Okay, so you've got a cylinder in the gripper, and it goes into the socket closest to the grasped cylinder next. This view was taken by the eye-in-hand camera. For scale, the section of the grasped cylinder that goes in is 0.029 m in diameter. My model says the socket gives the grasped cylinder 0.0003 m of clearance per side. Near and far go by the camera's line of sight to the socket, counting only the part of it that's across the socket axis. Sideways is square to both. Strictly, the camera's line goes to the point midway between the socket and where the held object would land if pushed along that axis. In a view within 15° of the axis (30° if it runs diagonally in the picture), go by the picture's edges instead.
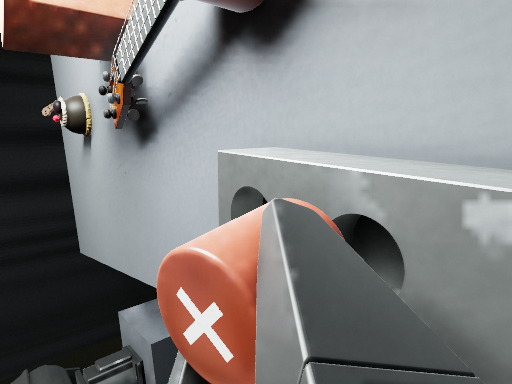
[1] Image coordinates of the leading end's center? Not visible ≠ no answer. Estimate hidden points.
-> x=296, y=251
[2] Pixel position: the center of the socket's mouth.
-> x=357, y=260
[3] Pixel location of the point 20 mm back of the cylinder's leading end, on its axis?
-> x=246, y=287
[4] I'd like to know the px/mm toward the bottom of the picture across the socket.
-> 3.4
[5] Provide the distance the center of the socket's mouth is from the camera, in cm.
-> 10.7 cm
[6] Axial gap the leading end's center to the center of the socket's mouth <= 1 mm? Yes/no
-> No
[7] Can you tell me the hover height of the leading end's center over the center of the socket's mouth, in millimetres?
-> 26.6
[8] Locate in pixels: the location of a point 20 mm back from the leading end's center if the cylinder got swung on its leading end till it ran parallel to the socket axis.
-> x=231, y=272
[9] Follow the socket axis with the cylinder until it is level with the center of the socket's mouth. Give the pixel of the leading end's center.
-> x=357, y=230
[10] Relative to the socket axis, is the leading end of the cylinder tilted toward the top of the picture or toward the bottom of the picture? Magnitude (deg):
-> 12° up
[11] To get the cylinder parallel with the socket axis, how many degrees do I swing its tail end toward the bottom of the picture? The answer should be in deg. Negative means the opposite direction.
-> -12
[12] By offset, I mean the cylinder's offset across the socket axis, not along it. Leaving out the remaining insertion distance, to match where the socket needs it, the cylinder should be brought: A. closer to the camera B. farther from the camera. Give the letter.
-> B
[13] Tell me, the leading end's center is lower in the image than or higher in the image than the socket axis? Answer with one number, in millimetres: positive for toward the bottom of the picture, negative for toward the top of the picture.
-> -8.3
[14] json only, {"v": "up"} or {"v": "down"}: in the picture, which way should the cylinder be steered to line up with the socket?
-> {"v": "down"}
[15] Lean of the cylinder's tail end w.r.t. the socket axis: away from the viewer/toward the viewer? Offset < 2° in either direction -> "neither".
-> Toward
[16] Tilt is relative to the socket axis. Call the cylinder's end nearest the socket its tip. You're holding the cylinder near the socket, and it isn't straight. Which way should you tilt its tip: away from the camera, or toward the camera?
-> toward
